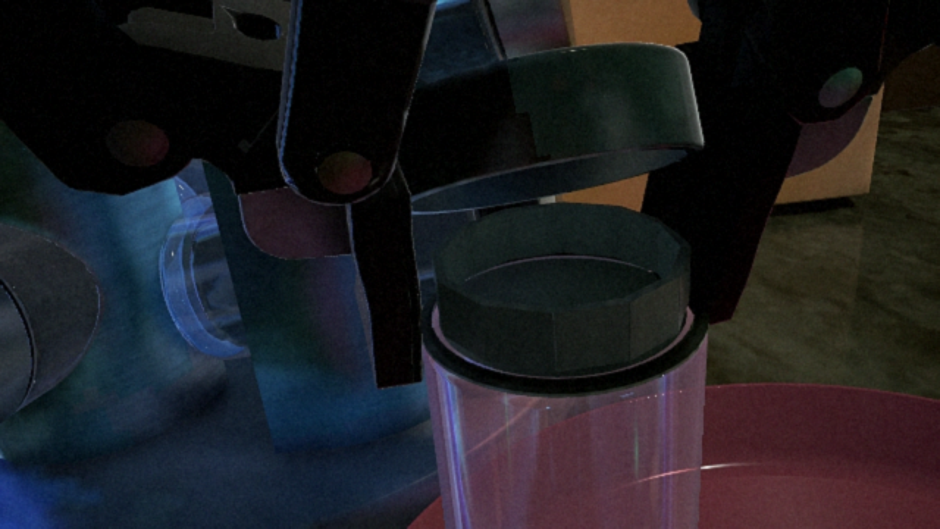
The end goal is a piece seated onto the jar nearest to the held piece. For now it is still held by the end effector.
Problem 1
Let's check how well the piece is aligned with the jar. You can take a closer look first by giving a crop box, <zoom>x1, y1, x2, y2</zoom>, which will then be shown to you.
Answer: <zoom>330, 30, 800, 500</zoom>
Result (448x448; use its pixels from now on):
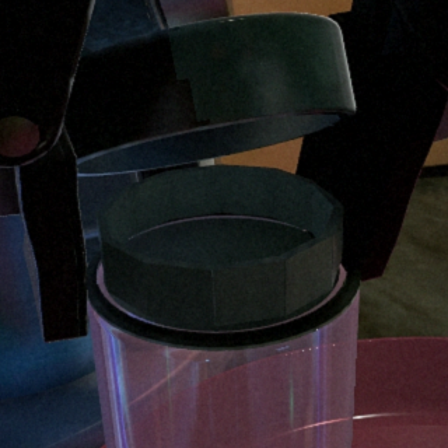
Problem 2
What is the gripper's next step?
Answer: Tilt the piece's upper end 7.9° right and 26.3° to the near side, pivoting on its lower end. Move the piece 0.1 cm right and 0.1 cm to the far side. Then push it straight on.
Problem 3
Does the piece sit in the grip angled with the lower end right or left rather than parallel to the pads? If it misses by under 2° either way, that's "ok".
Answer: ok
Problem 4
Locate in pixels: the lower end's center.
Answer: (204, 147)
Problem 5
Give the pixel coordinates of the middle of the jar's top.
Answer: (217, 209)
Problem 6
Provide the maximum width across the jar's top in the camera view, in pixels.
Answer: 246
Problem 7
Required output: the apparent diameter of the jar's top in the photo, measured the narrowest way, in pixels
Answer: 104
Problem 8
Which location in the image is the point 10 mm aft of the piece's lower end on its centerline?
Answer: (191, 80)
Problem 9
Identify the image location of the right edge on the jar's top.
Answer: (342, 203)
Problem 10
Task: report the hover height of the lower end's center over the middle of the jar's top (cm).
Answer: 1.1
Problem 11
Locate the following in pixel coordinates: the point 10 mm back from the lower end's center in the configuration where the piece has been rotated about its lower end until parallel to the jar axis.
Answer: (200, 80)
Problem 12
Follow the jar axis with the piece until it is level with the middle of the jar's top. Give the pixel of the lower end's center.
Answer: (207, 213)
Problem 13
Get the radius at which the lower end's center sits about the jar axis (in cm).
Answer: 0.2
